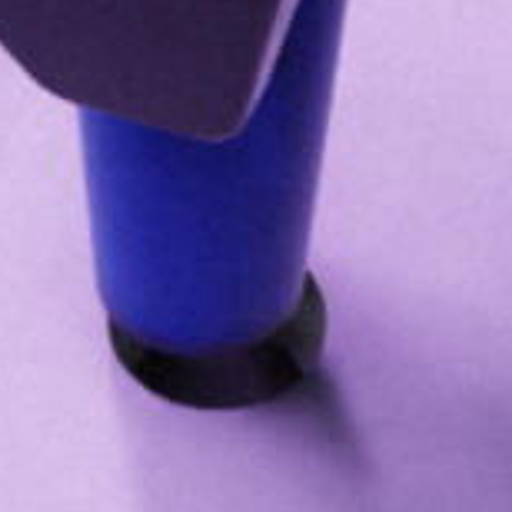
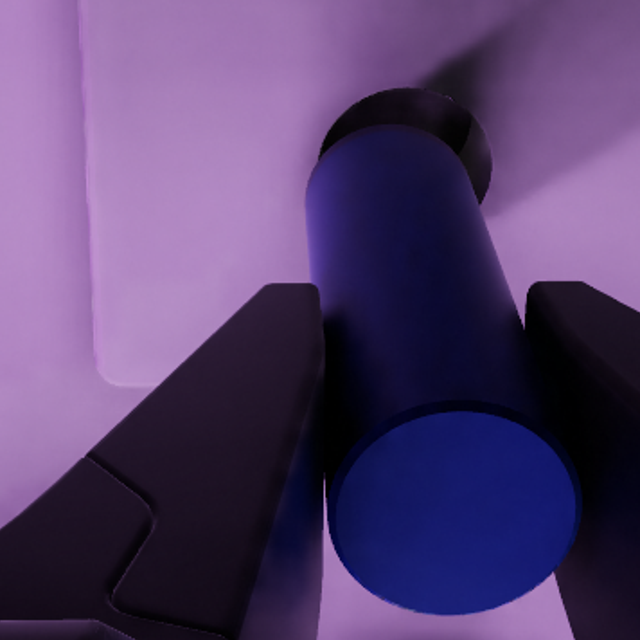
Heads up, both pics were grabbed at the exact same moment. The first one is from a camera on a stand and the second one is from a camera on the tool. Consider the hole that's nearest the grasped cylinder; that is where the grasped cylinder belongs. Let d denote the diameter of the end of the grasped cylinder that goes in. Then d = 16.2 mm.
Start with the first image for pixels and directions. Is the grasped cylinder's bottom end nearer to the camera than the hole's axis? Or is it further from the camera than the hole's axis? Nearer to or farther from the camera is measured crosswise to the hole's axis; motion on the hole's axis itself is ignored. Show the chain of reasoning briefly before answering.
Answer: The first image: leading end at (199, 272), hole at (217, 314)
The second image: leading end at (388, 200), hole at (405, 170)
Let g be the gap along the axis, d the offset away from the first image's camera, and s the offset to the right in the first image
s ≈ -1.4 mm
In the first image it looks 3.2 mm out along the axis: 0.57 g + 0.82 d + 0.01 s = 3.2
In the second image it looks -2.2 mm across the axis (right is positive): -0.99 d - 0.14 s = -2.2
Solving: g = 2.2 mm, d = 2.4 mm
Answer: Further
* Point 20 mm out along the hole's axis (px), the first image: (219, 134)
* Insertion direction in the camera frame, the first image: [0.01, 0.47, 0.88]
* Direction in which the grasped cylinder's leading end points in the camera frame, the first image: [-0.01, 0.47, 0.88]
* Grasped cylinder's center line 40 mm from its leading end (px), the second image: (432, 437)
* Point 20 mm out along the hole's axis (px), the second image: (427, 267)
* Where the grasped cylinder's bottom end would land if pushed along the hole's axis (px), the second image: (386, 191)
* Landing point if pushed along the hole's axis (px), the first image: (199, 289)
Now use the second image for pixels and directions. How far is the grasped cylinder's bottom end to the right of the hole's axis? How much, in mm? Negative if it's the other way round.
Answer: -2.2
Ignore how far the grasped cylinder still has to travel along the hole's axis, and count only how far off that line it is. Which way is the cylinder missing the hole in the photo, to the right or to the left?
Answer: It's missing it to the left.
